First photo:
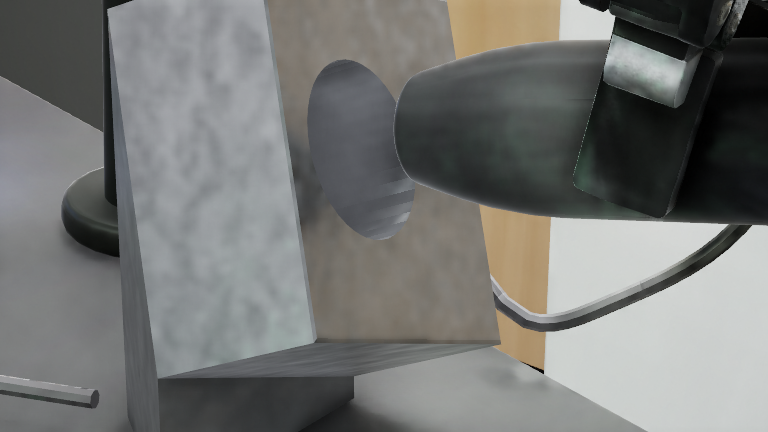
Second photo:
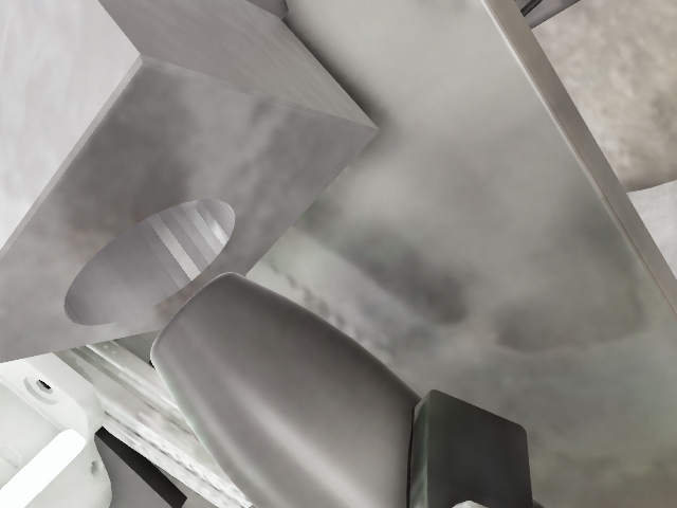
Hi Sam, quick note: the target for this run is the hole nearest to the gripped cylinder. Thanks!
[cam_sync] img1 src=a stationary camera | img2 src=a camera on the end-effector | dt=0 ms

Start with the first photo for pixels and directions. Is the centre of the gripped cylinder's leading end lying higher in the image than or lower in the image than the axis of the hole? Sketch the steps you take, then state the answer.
Leading end at (417, 128), hole at (362, 149)
Gap along the axis ≈ 14.4 mm
Pushed straight in, it lands at (365, 142)
Its miss has a component of 6.0 px up in the image
Scale that way ≈ 4.37 px/mm
Offset = 6.0 / 4.37 = 1.4 mm
=> higher
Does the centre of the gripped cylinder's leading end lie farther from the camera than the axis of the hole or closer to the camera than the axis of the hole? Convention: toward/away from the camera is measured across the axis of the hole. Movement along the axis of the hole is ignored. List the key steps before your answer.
The first photo: leading end at (417, 128), hole at (362, 149)
The second photo: leading end at (189, 311), hole at (155, 264)
Let g be the gap along the axis, d the offset away from the first photo's camera, and s the offset downward in the first photo
s ≈ -1.4 mm
In the first photo it looks 13.1 mm out along the axis: 0.84 g + 0.54 d = 13.1
In the second photo it looks 12.3 mm out along the axis: 0.91 g - 0.3 d + 0.27 s = 12.3
Solving: g = 14.5 mm, d = 1.7 mm
=> farther
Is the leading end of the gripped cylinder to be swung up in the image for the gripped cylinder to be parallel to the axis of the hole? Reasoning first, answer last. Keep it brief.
Leading end at (417, 128)
50 mm back along its center line: (619, 129)
If it were straight, that would be at (608, 74)
The difference has a component of 56.0 px down in the image
At about 4.64 px/mm, that's 56.0 / 4.64 = 12.1 mm
Its rear end leans asin(12.1 / 50) = 14° that way, so its leading end points up in the image
=> no
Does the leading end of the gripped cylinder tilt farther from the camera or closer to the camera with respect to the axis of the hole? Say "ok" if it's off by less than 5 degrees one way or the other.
ok
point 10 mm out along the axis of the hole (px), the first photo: (398, 139)
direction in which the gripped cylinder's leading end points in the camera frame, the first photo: [-0.87, -0.02, 0.49]
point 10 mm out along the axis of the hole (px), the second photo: (180, 299)
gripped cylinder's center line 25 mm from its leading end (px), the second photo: (276, 391)
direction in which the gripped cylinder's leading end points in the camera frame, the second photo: [-0.75, -0.66, 0.08]
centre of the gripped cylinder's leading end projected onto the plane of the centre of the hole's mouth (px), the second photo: (153, 261)
